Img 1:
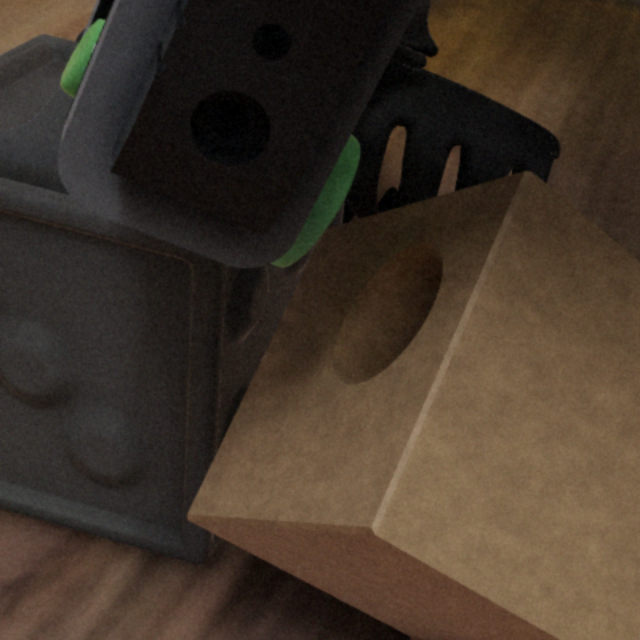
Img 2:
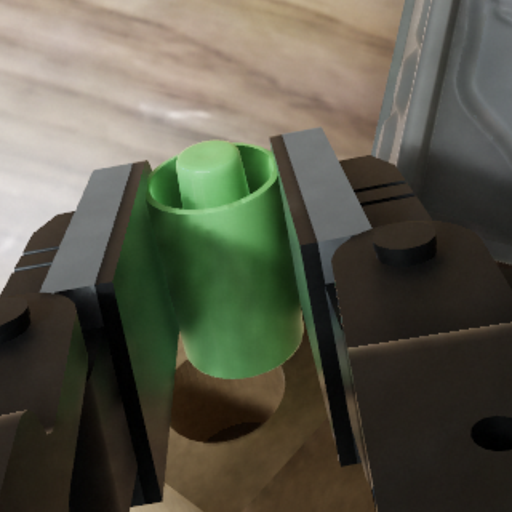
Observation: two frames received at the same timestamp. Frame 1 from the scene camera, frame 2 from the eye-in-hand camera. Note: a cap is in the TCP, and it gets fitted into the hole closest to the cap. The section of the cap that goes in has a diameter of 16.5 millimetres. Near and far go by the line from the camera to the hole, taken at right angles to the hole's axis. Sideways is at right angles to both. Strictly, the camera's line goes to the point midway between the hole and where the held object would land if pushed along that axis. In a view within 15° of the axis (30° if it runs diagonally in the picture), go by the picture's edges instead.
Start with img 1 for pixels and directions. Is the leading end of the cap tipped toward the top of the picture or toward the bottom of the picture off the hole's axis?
Up
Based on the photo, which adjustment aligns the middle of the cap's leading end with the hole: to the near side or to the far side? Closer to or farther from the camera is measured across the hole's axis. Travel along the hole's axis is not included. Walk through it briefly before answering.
Img 1: leading end at (316,202), hole at (386,312)
Img 2: leading end at (244,336), hole at (223,390)
Let g be the gap along the axis, d the offset away from img 1's camera, and s the offset downward in img 1
s ≈ -5.2 mm
In img 1 it looks 12.3 mm out along the axis: 0.91 g + 0.42 d + 0.01 s = 12.3
In img 2 it looks 4.4 mm across the axis (right is positive): 0.98 d - 0.18 s = 4.4
Solving: g = 11.9 mm, d = 3.5 mm
Answer: Near side
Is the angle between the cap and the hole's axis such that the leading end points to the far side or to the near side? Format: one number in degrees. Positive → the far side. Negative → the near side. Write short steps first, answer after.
If it were straight, the cap would be seen about 70° from end-on
It's seen about 73° from end-on
Its back end leans 73 - 70 = 3° to the far side, so its leading end points to the near side
Answer: -3
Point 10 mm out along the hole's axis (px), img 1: (313,262)
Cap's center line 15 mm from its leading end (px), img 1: (190,122)
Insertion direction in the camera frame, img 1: [0.70, 0.47, 0.53]
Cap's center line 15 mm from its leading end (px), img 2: (224,238)
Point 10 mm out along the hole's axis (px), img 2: (208,335)
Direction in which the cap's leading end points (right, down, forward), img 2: [0.17, 0.92, 0.34]
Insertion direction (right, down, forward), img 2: [0.19, 0.89, 0.41]
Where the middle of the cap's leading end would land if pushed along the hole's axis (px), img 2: (260,404)
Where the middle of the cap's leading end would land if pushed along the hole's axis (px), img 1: (402,265)
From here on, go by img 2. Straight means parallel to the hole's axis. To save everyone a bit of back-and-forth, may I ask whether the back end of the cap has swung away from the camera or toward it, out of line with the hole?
Away
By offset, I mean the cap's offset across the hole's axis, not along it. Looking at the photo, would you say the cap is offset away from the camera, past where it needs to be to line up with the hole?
No
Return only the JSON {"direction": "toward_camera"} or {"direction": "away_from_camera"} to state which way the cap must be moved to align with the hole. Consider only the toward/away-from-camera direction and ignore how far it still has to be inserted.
{"direction": "away_from_camera"}
